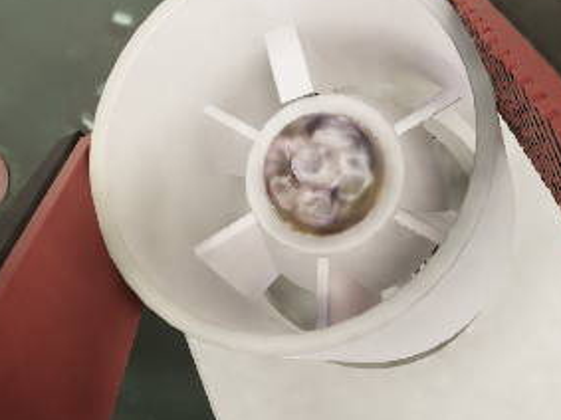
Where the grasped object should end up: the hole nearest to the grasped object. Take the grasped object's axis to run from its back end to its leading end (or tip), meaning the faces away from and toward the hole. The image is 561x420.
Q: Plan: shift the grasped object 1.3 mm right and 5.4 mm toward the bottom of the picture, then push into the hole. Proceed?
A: No. Tilt the grasped object's back end 14.0° right and 12.2° toward the bottom of the picture, pivoting on its leading end. Then make that move, and guide it straight in.
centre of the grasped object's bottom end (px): (364, 209)
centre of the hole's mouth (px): (367, 231)
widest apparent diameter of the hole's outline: 271 px
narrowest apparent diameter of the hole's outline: 264 px
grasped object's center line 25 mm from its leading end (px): (332, 181)
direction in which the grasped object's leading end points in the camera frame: [0.32, 0.32, 0.89]
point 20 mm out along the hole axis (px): (371, 237)
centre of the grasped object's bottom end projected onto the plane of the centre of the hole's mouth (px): (361, 206)
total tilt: 18.7°
